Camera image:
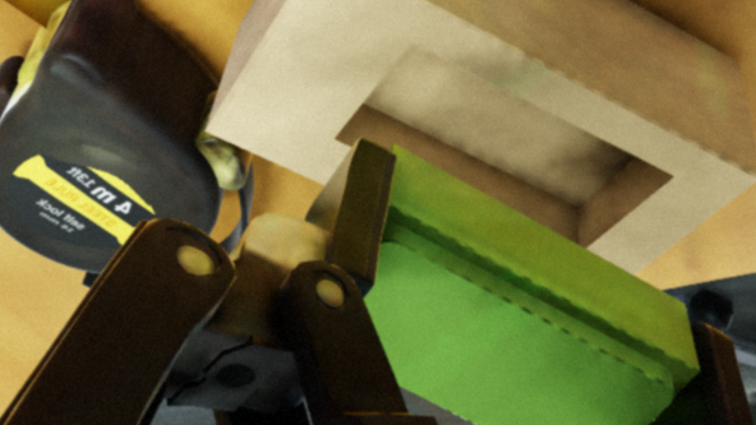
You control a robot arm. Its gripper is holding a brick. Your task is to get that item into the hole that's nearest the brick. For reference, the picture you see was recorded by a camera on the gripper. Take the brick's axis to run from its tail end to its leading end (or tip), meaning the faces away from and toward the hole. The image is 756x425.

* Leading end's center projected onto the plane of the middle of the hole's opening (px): [501, 158]
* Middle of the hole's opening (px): [503, 157]

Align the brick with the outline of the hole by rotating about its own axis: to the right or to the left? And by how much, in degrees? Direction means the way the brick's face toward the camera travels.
Right, 2 degrees

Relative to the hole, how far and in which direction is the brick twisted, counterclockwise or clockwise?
It's twisted 2° counterclockwise.
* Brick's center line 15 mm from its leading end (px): [495, 333]

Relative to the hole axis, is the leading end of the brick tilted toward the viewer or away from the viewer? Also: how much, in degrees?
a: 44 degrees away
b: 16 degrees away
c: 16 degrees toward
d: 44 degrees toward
b

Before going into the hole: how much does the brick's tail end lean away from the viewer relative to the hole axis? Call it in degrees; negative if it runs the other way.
-16

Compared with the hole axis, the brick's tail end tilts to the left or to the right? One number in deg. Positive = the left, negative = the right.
-1
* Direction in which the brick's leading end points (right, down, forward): [0.11, -0.50, 0.86]
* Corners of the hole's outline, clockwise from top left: [410, 41], [674, 176], [580, 254], [334, 139]
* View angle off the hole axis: 45 degrees

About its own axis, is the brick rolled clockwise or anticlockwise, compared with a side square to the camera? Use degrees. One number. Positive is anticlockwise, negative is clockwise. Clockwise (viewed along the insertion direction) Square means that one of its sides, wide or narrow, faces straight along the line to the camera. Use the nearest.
-32
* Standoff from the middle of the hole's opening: 33.3 mm
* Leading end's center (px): [496, 282]
